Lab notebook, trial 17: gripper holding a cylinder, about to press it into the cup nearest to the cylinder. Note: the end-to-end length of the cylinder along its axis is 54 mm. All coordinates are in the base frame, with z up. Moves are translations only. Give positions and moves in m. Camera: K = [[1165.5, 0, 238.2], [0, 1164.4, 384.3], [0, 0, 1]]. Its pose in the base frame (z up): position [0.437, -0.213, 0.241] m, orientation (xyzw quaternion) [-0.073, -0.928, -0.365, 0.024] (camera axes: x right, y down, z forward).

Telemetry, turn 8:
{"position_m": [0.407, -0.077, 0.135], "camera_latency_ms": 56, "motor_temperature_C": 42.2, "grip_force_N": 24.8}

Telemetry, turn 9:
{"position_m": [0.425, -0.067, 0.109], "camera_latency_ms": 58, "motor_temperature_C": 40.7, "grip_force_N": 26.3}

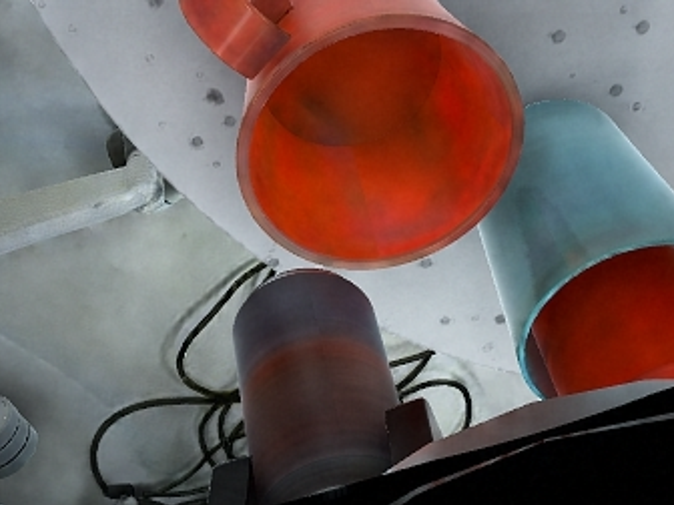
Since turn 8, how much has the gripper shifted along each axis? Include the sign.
[0.018, 0.010, -0.026]
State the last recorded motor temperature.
40.7 C
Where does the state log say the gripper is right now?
[0.425, -0.067, 0.109]
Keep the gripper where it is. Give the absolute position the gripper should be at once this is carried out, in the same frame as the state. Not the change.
[0.425, -0.067, 0.109]
